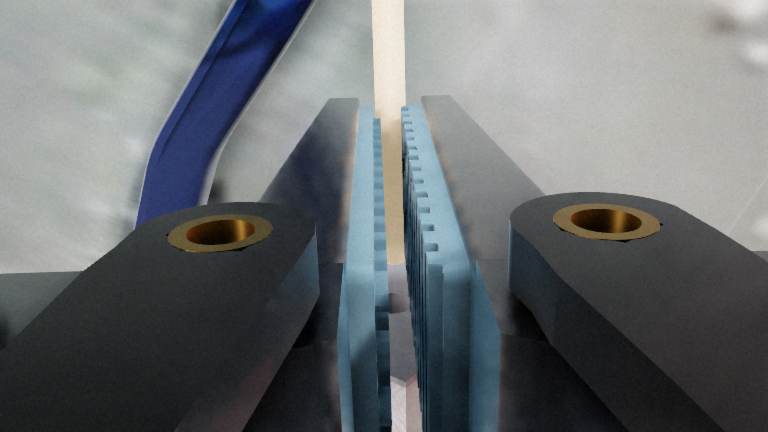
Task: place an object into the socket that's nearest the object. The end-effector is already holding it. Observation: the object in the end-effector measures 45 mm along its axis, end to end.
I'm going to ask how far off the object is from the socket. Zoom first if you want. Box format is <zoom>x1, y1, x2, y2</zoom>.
<zoom>270, 30, 600, 360</zoom>
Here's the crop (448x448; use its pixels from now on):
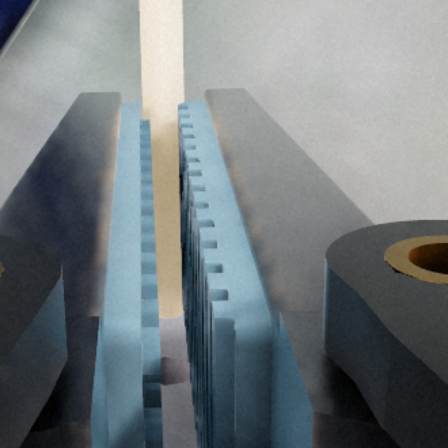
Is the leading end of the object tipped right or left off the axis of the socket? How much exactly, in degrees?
Right, 1°
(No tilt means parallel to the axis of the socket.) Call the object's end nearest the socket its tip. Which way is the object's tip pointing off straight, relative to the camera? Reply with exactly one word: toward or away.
toward
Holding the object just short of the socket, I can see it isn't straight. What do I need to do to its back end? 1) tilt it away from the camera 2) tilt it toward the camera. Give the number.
2
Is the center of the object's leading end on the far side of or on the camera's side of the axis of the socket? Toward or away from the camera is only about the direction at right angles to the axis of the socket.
Far side
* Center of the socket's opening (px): (165, 370)
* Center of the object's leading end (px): (168, 314)
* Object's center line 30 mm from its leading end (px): (162, 51)
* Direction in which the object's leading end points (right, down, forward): [0.03, 0.95, 0.30]
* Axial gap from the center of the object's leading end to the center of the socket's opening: 6 mm
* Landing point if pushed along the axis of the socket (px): (169, 359)
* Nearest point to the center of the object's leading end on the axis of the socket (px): (165, 324)
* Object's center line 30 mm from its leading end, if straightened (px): (166, 53)
